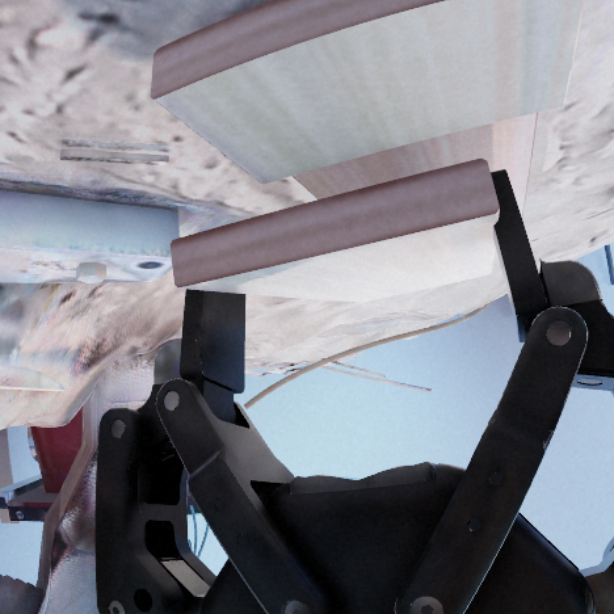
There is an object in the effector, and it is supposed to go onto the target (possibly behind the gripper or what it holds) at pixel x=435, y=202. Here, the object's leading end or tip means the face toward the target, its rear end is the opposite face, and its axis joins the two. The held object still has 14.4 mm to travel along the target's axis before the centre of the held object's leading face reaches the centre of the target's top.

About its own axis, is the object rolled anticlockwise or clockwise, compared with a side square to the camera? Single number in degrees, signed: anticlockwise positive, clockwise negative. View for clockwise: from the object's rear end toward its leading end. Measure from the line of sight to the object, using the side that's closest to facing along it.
9.6

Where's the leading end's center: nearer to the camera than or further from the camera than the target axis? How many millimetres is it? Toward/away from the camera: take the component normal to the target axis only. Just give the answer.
Further, 3.0 mm

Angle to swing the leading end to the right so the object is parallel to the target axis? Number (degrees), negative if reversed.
0.6

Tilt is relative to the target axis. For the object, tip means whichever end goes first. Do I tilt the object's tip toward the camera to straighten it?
No.

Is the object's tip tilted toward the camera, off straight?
Yes.
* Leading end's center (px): (391, 249)
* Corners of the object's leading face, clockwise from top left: (169, 240), (486, 156), (487, 252), (357, 282)
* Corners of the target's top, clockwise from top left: (241, 134), (547, 50), (520, 234), (388, 265)
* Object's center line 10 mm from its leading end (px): (396, 274)
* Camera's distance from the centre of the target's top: 19.1 cm
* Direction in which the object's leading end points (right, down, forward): [-0.19, -0.96, 0.20]
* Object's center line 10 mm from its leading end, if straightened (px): (395, 274)
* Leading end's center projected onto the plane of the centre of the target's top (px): (384, 215)
